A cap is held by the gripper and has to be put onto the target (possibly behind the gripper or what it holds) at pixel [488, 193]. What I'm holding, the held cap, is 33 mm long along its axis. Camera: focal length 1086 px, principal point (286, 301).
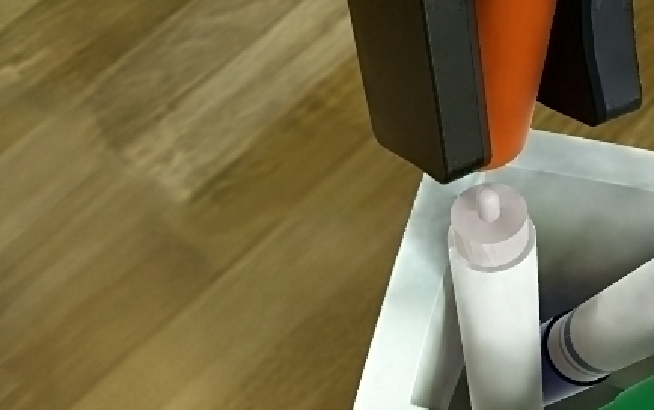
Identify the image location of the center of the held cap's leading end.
(471, 129)
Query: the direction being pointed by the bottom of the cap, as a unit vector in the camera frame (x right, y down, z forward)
[0.03, 0.53, 0.85]
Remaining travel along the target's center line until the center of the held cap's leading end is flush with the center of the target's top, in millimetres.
16 mm
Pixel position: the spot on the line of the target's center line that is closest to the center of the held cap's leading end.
(494, 132)
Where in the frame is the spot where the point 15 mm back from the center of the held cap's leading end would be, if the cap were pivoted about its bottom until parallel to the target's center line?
(476, 59)
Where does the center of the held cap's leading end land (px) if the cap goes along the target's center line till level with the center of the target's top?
(466, 189)
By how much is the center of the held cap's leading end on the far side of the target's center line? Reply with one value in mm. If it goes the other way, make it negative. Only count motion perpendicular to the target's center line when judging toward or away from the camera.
0
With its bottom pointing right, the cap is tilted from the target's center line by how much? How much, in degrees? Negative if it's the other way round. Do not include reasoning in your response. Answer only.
-3.5
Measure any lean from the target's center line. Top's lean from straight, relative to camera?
5.2° away from the camera.
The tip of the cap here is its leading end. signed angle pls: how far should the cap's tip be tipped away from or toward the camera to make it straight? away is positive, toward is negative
+5.2°
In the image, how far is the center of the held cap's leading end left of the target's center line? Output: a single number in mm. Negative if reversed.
3
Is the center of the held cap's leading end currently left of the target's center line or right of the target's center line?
Left
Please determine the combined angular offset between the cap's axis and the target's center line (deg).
6.3
